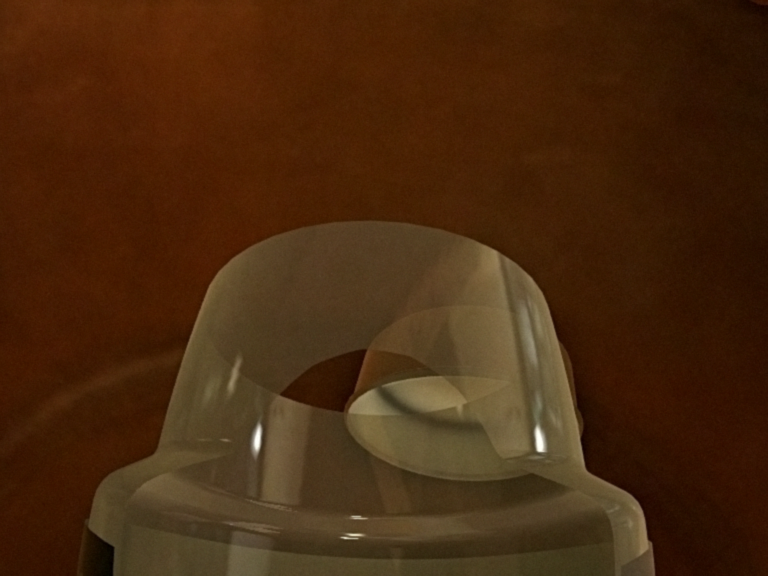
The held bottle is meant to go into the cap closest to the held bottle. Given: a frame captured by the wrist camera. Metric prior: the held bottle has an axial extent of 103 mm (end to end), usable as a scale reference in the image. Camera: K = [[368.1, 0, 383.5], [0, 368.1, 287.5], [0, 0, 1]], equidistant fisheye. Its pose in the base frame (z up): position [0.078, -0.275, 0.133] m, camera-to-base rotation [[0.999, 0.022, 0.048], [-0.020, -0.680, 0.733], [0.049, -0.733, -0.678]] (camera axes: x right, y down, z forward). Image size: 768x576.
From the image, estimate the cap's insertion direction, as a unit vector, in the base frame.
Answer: [0.22, 0.97, 0.00]
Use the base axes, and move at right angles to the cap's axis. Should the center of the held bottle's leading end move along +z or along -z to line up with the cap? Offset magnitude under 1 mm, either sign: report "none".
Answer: -z
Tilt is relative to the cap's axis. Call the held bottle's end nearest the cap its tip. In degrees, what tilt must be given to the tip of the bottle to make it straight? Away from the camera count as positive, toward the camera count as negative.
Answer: +9°
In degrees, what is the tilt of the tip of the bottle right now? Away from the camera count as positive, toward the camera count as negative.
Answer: -9°
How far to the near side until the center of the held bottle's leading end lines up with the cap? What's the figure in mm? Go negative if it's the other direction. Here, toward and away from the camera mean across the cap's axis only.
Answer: -27
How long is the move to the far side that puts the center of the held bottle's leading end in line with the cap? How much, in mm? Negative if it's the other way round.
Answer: 27
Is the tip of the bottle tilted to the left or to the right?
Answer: The tip is tilted to the left.
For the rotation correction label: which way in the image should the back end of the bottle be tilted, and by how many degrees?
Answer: Left, 10°
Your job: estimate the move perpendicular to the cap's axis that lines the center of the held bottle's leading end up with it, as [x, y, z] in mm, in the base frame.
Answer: [14.2, -3.3, -26.1]
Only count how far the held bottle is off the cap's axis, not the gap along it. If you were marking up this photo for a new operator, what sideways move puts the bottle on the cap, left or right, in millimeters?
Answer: Right, 13 mm
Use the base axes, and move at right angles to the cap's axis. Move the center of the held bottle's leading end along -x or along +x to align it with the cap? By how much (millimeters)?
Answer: +x, 14 mm
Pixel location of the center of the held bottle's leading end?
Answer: (374, 356)
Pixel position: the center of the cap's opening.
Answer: (461, 440)
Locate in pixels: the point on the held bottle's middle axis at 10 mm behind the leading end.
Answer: (371, 449)
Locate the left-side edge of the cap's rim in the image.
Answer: (347, 422)
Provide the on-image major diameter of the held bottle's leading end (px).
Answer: 347 px
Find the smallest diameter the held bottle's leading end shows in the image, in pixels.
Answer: 192 px
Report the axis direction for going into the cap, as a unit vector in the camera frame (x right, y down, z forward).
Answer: [0.20, -0.66, 0.73]
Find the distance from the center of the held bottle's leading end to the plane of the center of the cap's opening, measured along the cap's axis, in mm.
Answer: 5 mm
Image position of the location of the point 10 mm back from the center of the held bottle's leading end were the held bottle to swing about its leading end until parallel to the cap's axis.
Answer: (350, 442)
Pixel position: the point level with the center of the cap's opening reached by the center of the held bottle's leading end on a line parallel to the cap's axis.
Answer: (384, 322)
